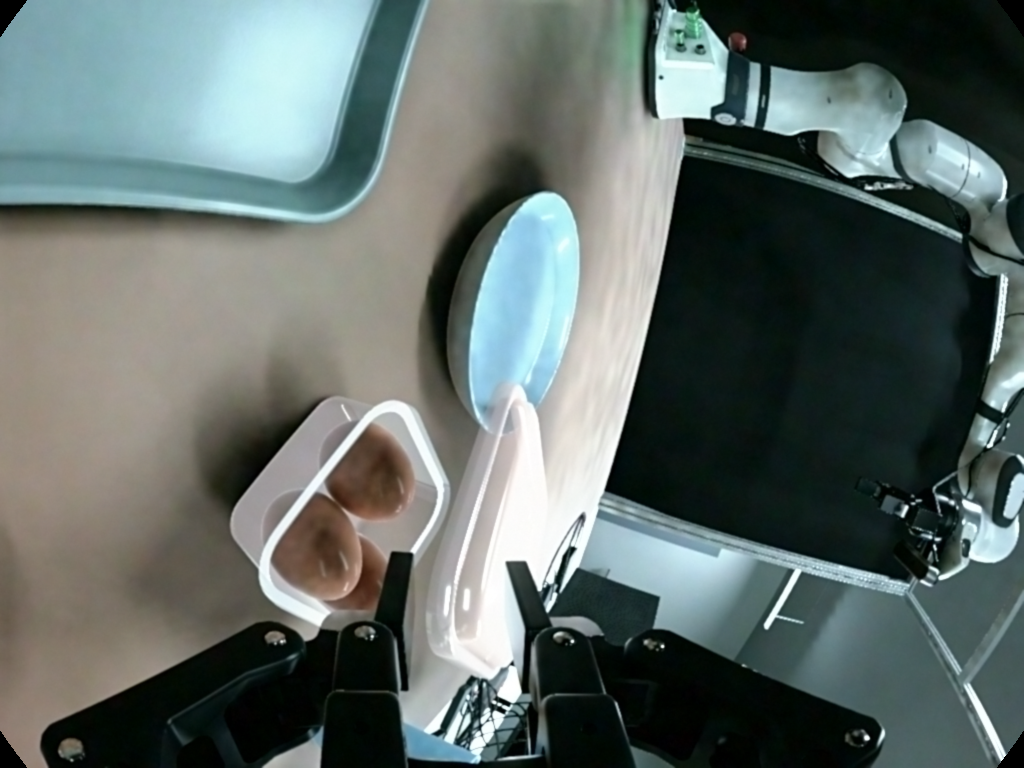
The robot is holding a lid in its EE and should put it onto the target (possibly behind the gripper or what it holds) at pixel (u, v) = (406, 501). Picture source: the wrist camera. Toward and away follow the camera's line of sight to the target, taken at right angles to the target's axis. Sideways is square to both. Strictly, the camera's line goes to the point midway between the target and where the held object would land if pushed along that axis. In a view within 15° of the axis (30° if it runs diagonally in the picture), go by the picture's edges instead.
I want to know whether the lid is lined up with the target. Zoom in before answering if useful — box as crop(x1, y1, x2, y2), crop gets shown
crop(180, 270, 620, 710)
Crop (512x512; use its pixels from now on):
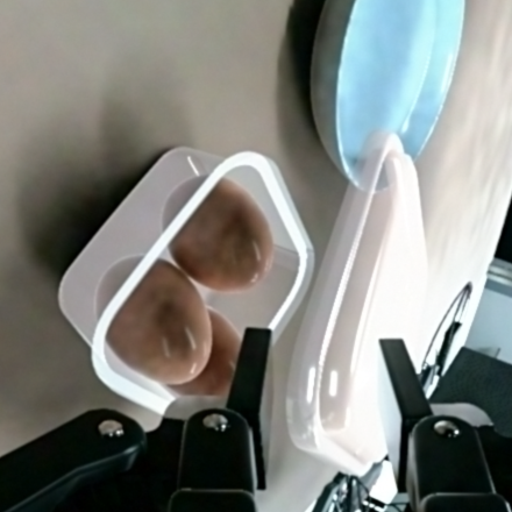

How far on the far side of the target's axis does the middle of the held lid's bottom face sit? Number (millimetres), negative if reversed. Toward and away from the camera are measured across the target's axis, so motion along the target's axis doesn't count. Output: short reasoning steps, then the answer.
Leading end at x=364, y=318, target at x=263, y=269
Gap along the axis ≈ 41.5 mm
Pushed straight on, it lands at x=265, y=271
Its miss has a component of 2.9 px further from the camera
Scale that way ≈ 1.35 px/mm
Offset = 2.9 / 1.35 = 2.1 mm
=> 2.1

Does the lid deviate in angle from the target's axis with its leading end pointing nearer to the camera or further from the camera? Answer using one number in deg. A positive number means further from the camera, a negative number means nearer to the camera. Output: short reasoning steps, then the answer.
Leading end at x=364, y=318
10 mm back along its center line: x=394, y=322
If it were straight, that would be at x=391, y=330
The difference has a component of 0.3 px further from the camera
At about 0.71 px/mm, that's 0.3 / 0.71 = 0.4 mm
Its tail end leans asin(0.4 / 10) = 2° that way, so its leading end points nearer to the camera
=> -2

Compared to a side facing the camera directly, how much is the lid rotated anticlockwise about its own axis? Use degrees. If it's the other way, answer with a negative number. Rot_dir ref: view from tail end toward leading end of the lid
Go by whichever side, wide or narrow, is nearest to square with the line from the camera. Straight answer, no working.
-22

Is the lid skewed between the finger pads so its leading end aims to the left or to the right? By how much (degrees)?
Left, 68°

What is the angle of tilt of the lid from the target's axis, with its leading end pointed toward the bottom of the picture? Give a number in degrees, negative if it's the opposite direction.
15

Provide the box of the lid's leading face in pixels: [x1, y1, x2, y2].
[267, 99, 407, 479]

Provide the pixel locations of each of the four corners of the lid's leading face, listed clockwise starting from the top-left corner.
x=377, y=99, x=407, y=267, x=355, y=479, x=267, y=428

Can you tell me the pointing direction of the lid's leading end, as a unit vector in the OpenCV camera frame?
[-0.97, -0.07, 0.24]

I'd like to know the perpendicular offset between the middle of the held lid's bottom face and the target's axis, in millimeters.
2.1 mm
